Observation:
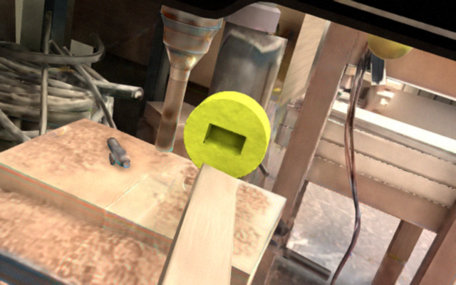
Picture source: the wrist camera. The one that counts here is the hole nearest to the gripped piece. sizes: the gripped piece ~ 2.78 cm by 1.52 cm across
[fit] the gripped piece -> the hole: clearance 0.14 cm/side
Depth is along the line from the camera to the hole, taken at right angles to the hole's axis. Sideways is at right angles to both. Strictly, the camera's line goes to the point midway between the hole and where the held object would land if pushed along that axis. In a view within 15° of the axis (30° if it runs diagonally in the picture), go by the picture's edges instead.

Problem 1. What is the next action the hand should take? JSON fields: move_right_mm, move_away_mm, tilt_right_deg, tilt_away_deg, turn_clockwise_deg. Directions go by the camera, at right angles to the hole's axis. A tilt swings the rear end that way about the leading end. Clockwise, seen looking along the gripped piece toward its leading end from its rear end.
{"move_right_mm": -9.3, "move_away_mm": -15.8, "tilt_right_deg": -5, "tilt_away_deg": 7, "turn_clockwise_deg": -7}
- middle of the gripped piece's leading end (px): [216, 179]
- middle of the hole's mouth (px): [224, 140]
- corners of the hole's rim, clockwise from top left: [209, 122], [246, 136], [239, 157], [202, 143]
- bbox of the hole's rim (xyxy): [202, 122, 246, 157]
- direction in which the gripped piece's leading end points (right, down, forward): [0.05, -0.27, 0.96]
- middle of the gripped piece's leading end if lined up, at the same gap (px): [214, 155]
